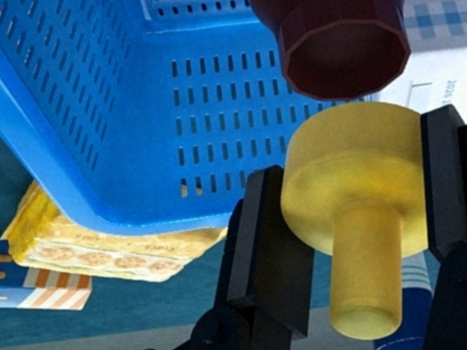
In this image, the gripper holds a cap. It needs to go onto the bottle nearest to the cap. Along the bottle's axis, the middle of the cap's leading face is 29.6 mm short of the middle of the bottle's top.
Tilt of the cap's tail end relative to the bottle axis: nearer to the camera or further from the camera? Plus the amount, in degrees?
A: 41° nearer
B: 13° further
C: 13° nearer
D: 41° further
C
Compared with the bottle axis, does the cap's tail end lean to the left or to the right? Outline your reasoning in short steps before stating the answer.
Leading end at (369, 161)
30 mm back along its center line: (366, 263)
If it were straight, that would be at (392, 275)
The difference has a component of 22.3 px to the left
At about 4.56 px/mm, that's 22.3 / 4.56 = 4.9 mm
Its tail end leans asin(4.9 / 30) = 9° that way, so its leading end points to the right
Answer: Left
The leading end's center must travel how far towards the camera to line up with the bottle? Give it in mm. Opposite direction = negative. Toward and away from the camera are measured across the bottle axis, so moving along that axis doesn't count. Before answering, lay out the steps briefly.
Leading end at (369, 161), bottle at (346, 63)
Gap along the axis ≈ 29.6 mm
Pushed straight on, it lands at (350, 66)
Its miss has a component of 3.5 px further from the camera
Scale that way ≈ 2.32 px/mm
Offset = 3.5 / 2.32 = 1.5 mm
Answer: 1.5
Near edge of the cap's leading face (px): (360, 100)
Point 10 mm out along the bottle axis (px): (352, 93)
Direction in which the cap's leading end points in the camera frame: [0.06, -0.74, 0.67]
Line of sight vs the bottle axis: 52°
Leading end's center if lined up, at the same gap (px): (365, 158)
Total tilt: 16°
